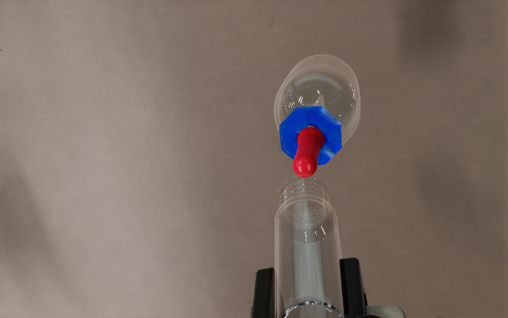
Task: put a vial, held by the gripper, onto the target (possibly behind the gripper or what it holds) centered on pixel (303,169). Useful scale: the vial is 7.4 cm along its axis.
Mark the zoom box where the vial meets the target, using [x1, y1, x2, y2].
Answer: [210, 120, 340, 250]
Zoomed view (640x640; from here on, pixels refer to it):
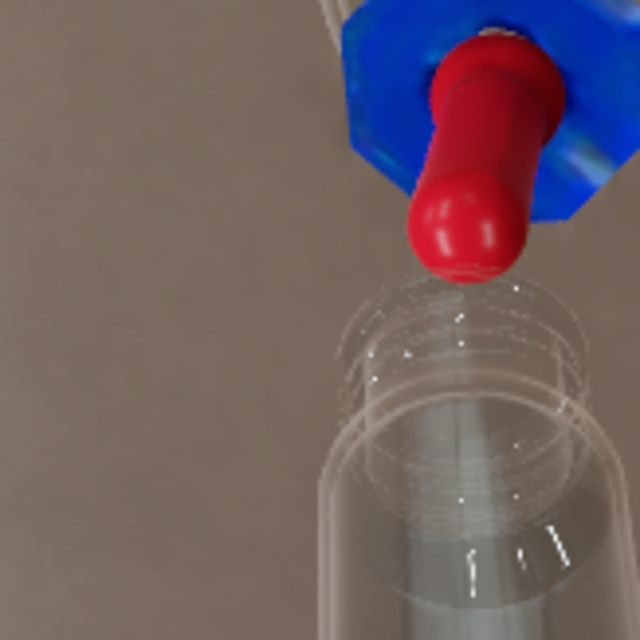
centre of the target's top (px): (463,244)
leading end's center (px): (461,359)
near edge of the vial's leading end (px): (489,262)
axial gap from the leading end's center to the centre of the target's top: 30.0 mm
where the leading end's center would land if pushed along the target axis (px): (490,229)
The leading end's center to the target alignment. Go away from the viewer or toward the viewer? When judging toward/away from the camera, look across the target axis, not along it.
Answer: away
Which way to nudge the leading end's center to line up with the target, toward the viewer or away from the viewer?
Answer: away
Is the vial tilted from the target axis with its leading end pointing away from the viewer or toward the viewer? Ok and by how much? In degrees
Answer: toward, 11.6 deg
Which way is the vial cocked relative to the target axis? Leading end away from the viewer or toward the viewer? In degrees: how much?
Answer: toward, 11.6 deg
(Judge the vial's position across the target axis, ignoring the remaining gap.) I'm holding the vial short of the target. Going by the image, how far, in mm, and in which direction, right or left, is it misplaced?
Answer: 2.4 mm, right
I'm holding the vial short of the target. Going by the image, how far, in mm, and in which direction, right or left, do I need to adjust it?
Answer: 2.4 mm, left
